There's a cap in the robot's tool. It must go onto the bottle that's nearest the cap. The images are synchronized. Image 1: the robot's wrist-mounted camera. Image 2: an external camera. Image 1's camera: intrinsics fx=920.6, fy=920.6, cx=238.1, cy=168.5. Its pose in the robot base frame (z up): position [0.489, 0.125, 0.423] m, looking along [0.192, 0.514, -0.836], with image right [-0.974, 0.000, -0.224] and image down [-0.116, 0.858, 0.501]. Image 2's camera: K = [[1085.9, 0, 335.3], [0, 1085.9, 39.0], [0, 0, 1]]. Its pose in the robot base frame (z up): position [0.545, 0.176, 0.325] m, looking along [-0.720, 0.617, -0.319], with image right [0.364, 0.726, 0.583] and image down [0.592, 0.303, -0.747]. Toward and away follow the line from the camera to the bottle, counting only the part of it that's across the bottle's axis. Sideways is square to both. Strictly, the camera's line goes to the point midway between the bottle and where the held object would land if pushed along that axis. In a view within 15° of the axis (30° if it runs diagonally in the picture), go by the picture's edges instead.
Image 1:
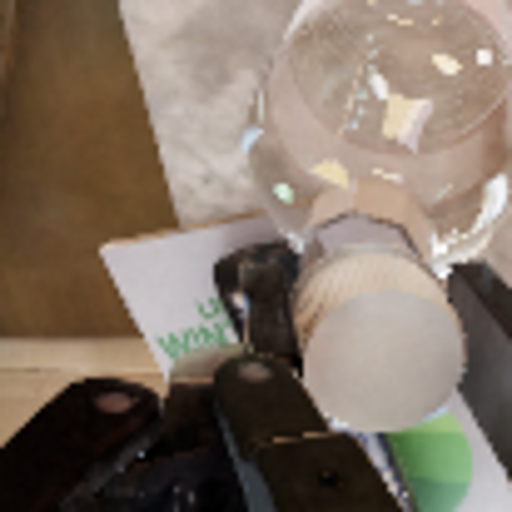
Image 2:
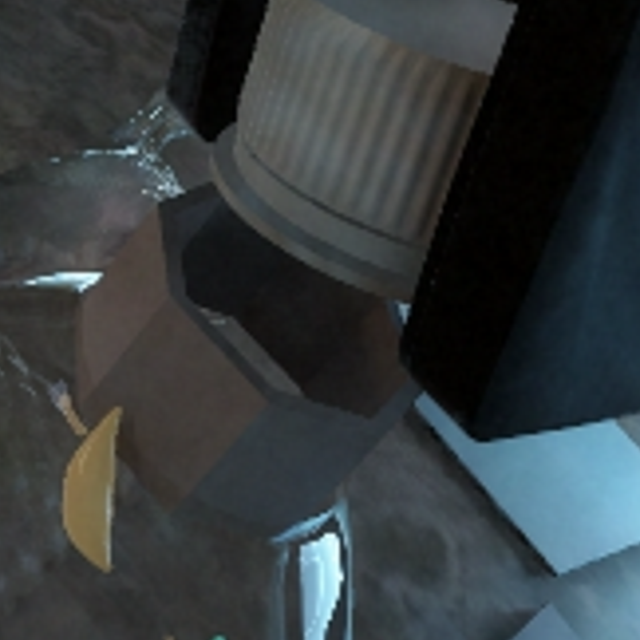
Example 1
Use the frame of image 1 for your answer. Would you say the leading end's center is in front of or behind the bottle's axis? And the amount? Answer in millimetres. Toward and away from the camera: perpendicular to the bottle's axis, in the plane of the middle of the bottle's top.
6 mm behind

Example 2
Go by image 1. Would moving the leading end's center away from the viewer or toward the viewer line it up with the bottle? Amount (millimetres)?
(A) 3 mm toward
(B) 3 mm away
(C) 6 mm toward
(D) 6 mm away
C

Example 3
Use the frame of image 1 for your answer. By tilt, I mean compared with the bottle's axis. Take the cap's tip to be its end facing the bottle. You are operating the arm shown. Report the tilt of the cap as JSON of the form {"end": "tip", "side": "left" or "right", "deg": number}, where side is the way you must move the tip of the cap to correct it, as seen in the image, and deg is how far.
{"end": "tip", "side": "right", "deg": 14.2}

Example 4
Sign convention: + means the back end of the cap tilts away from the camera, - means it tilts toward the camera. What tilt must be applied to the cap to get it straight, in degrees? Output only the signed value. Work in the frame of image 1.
+14.8

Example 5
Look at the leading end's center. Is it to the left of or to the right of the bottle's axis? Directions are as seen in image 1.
Right

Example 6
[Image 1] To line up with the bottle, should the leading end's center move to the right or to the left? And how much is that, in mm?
3 mm left
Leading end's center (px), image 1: (366, 320)
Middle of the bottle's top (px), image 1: (360, 265)
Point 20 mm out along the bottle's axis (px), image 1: (347, 335)
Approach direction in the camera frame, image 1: [0.22, -0.50, 0.84]
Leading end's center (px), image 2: (403, 211)
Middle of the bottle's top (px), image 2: (295, 296)
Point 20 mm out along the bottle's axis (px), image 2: (463, 98)
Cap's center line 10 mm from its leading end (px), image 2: (444, 92)
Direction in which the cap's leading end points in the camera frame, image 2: [-0.29, 0.92, 0.25]
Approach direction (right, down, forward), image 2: [-0.58, 0.75, 0.32]
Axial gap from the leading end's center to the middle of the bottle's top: 8 mm
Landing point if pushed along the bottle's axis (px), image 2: (341, 283)
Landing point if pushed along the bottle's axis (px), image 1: (371, 292)

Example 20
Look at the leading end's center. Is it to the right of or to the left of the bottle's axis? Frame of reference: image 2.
Right

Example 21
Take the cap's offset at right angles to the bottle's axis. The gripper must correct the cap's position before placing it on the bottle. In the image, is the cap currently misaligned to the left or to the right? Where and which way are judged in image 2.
To the right
